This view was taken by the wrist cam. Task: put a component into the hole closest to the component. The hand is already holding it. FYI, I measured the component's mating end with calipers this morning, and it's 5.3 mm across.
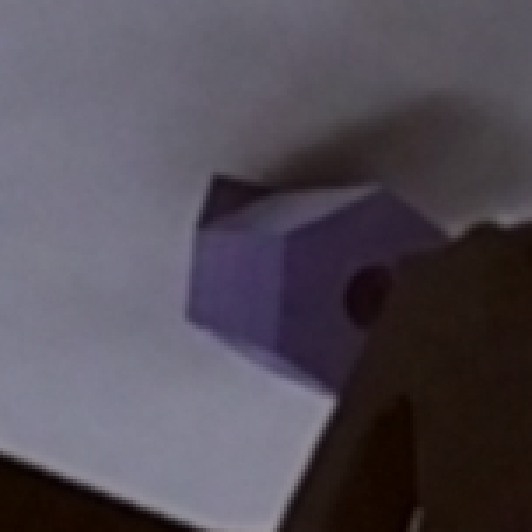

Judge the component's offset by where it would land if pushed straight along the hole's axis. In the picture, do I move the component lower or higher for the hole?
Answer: Move it lower in the picture.
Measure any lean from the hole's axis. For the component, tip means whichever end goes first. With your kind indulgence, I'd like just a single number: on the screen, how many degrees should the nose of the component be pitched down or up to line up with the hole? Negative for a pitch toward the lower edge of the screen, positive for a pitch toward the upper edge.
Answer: +6°
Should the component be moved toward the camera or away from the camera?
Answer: away from the camera
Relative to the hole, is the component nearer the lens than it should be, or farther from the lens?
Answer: Nearer
